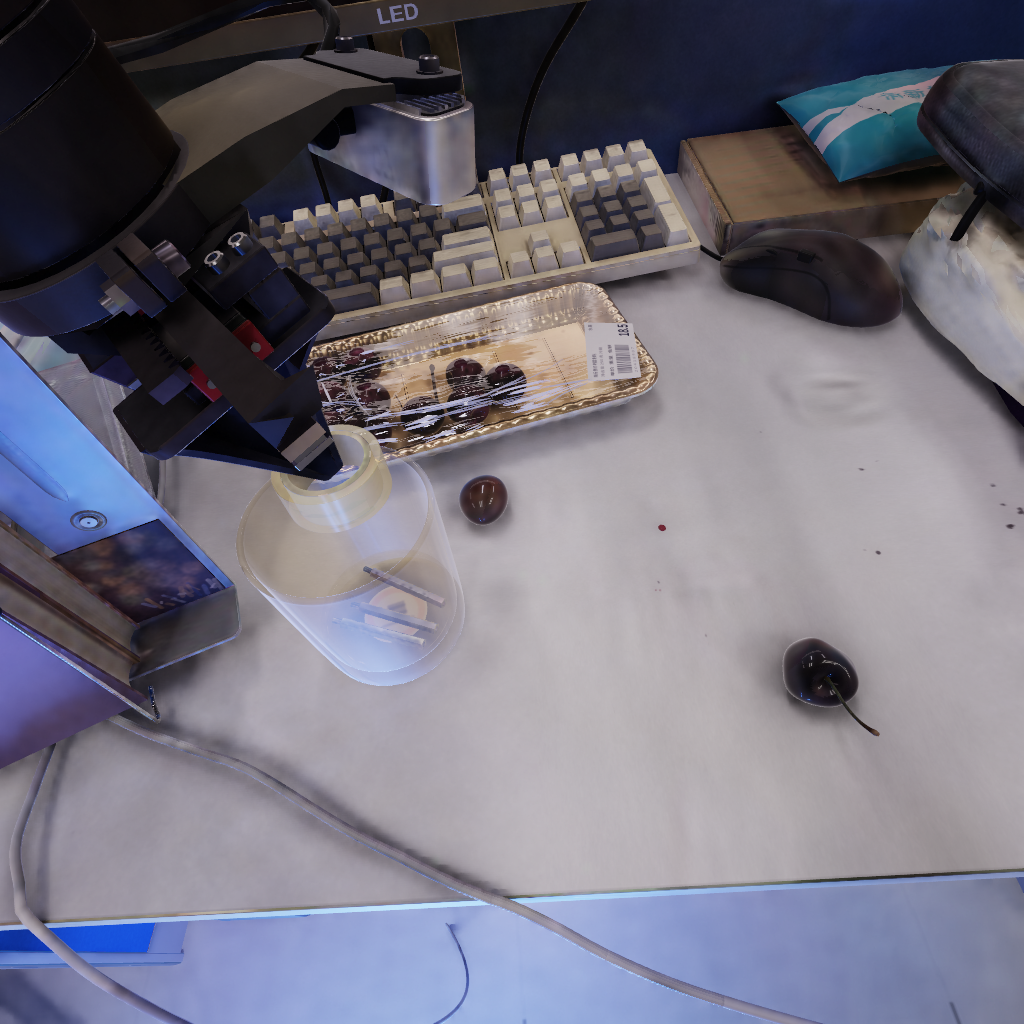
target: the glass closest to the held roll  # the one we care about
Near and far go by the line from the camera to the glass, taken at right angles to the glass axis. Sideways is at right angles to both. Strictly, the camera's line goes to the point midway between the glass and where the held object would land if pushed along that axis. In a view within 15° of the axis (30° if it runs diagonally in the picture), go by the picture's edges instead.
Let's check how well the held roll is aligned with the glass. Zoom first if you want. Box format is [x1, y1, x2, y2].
[150, 330, 490, 670]
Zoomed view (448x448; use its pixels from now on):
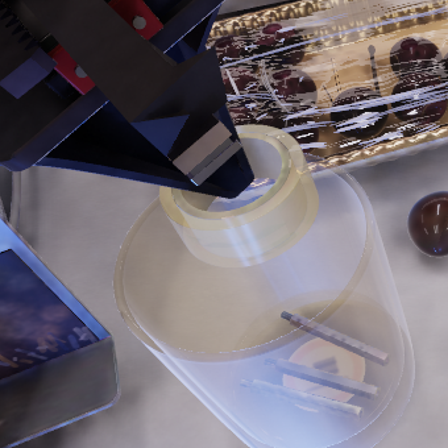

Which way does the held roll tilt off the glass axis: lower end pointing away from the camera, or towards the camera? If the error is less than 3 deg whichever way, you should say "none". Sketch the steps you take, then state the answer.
Lower end at (251, 213)
10 mm back along its center line: (240, 190)
If it were straight, that would be at (239, 191)
The difference has a component of 0.2 px away from the camera
At about 2.39 px/mm, that's 0.2 / 2.39 = 0.1 mm
Its upper end leans asin(0.1 / 10) = 1° that way, so its lower end points towards the camera
=> none

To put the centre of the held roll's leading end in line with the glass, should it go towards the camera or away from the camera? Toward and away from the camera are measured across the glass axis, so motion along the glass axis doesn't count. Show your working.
Lower end at (251, 213), glass at (245, 243)
Gap along the axis ≈ 4.4 mm
Pushed straight in, it lands at (256, 222)
Its miss has a component of 13.5 px away from the camera
Scale that way ≈ 2.4 px/mm
Offset = 13.5 / 2.4 = 5.6 mm
=> Towards

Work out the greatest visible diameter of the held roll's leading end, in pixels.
142 px

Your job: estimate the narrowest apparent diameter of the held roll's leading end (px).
96 px

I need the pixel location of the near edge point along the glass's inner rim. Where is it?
(292, 331)

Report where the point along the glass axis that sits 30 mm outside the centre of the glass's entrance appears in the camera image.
(206, 175)
